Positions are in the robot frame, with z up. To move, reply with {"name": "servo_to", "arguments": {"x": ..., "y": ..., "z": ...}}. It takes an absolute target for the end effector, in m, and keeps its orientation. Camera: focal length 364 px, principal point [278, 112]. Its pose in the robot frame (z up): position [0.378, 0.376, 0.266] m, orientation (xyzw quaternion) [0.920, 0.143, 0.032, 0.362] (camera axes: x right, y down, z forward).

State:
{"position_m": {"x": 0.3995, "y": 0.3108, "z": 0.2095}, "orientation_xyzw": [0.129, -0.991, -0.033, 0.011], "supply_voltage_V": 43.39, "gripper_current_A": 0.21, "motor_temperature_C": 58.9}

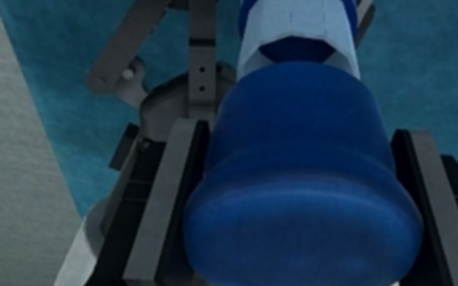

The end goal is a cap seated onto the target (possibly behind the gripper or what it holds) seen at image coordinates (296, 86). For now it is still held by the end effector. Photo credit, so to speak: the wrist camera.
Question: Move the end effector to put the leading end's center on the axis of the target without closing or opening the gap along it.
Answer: {"name": "servo_to", "arguments": {"x": 0.3990, "y": 0.3106, "z": 0.2095}}
